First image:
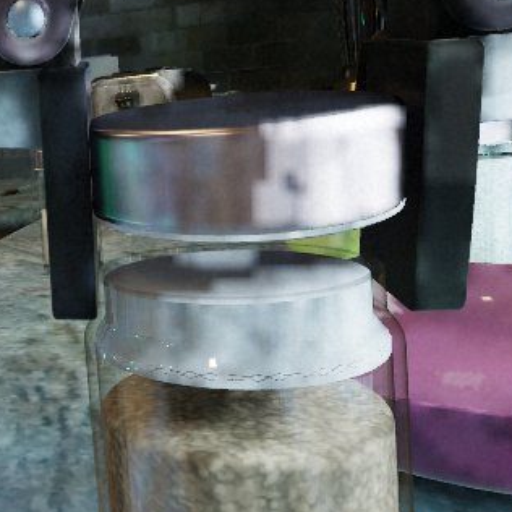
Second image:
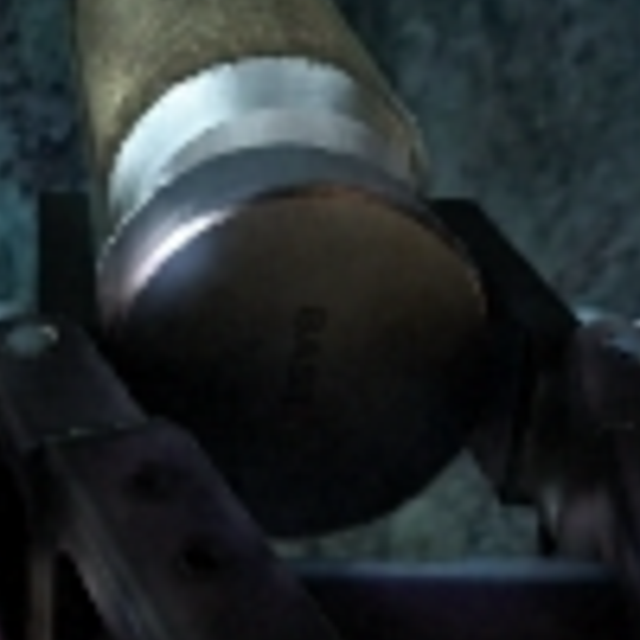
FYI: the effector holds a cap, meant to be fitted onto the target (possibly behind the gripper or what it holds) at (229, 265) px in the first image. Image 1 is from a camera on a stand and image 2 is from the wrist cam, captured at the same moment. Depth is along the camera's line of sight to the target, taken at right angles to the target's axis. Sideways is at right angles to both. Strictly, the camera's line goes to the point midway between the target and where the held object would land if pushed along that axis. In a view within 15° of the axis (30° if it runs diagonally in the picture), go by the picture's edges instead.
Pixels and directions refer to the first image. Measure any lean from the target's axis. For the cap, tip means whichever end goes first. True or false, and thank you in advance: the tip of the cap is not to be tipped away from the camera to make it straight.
True
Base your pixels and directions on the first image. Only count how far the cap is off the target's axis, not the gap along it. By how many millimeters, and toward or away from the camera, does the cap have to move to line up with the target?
5.2 mm toward the camera.
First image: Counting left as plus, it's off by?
-1.4 mm
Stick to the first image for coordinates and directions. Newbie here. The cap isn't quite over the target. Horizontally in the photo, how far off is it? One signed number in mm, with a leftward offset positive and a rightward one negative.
-1.4 mm
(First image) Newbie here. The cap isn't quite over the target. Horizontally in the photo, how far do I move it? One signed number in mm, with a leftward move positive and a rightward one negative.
+1.4 mm
